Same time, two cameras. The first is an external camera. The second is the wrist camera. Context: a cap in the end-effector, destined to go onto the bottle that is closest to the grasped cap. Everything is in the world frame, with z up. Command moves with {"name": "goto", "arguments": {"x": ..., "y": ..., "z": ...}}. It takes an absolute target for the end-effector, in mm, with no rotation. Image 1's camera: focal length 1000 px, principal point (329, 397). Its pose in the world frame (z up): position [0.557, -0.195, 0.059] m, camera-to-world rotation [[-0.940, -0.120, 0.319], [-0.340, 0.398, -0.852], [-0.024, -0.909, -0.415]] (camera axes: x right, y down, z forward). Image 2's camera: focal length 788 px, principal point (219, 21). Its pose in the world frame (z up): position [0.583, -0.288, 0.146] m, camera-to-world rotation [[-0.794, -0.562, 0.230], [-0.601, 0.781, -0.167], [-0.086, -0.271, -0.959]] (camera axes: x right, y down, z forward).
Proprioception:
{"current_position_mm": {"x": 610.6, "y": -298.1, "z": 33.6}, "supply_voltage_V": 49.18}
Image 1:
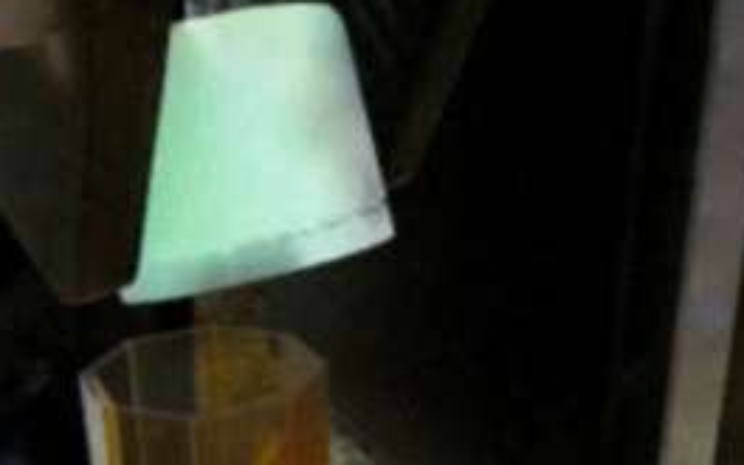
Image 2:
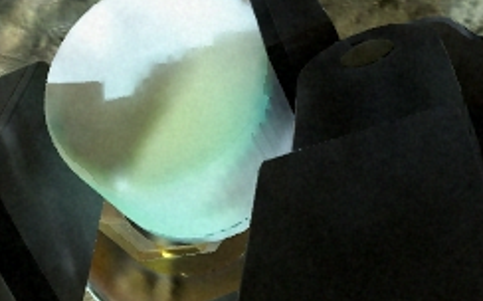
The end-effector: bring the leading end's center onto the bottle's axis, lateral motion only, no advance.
{"name": "goto", "arguments": {"x": 614.0, "y": -289.5, "z": 33.6}}
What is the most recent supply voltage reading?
49.18 V
